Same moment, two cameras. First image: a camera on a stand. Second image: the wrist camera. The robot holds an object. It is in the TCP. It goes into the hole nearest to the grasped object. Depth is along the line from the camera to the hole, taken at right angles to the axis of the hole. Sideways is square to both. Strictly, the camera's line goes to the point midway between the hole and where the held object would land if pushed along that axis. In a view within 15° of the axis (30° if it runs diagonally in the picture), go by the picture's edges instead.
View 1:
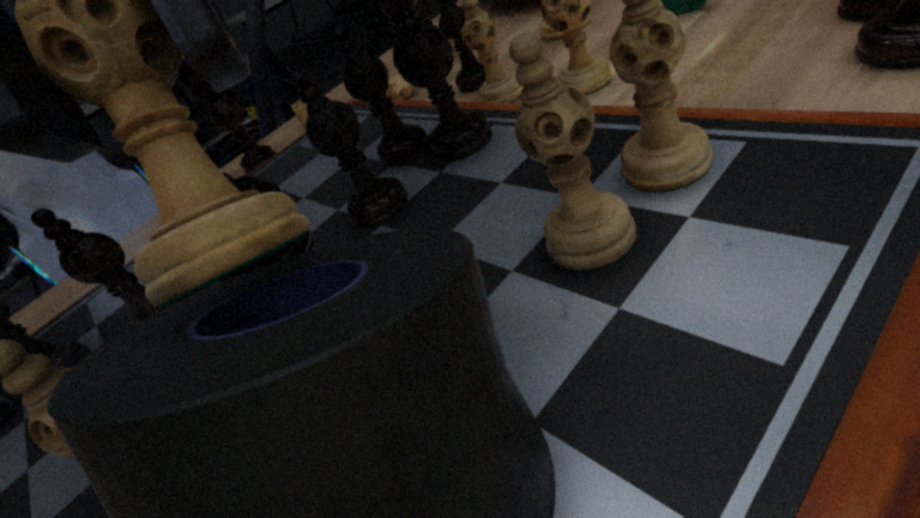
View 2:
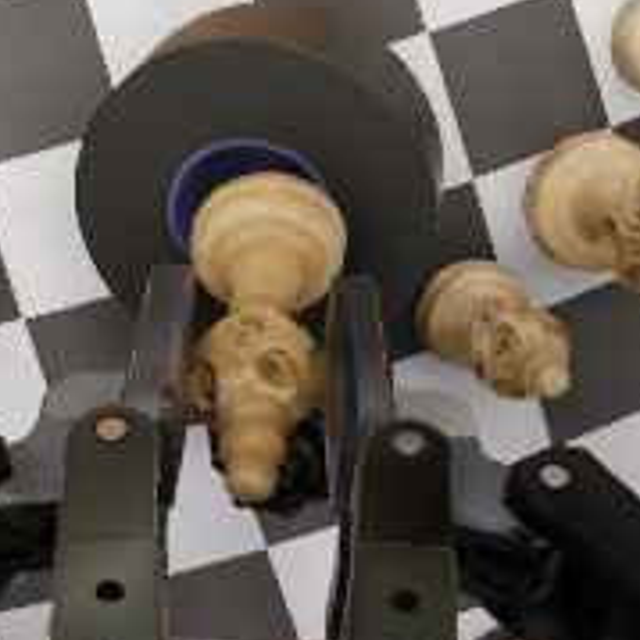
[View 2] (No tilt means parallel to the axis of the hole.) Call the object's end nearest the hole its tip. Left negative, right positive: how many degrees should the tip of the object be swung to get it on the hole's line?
11°
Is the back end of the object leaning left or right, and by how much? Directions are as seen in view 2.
Right, 11°
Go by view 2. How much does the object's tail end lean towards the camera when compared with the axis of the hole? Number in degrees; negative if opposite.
-4
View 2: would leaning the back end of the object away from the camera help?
no
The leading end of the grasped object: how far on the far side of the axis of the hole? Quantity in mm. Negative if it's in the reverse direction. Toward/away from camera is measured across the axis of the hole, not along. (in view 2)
-2
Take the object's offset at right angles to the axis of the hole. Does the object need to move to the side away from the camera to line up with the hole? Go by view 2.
Yes
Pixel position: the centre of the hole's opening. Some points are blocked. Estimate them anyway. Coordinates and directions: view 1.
(282, 294)
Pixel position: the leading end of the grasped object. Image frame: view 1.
(239, 269)
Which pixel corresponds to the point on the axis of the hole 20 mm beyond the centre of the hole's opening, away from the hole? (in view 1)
(240, 191)
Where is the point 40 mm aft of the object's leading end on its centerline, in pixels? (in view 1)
(111, 56)
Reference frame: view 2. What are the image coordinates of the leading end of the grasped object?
(268, 233)
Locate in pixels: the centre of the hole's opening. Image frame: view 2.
(250, 216)
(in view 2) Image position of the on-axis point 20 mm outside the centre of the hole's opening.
(227, 262)
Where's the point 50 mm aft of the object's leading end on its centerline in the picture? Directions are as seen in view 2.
(258, 410)
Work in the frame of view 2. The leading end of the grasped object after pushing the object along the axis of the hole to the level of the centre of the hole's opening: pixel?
(275, 217)
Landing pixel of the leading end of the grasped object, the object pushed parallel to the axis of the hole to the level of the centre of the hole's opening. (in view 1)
(254, 304)
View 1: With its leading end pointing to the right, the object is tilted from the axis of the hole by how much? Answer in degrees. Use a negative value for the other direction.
8
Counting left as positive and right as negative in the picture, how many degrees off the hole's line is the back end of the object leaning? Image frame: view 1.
8°
